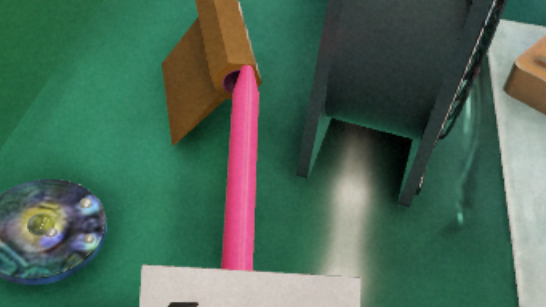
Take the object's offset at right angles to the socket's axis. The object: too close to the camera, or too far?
Too close

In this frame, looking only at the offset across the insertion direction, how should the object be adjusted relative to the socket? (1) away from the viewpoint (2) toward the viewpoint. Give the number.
1

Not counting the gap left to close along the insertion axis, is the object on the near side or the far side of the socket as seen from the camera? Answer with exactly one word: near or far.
near

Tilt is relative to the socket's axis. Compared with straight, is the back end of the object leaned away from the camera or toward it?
Away from the camera

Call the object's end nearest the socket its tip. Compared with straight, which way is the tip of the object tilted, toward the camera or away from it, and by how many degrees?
Toward the camera, 4°

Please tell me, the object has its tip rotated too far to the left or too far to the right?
Too far to the right.

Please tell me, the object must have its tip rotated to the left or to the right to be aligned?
To the left.

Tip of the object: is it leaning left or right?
Right.

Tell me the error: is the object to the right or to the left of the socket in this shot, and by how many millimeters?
To the right, 4.2 millimeters

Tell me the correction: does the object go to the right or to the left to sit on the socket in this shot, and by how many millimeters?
To the left, 4.2 millimeters
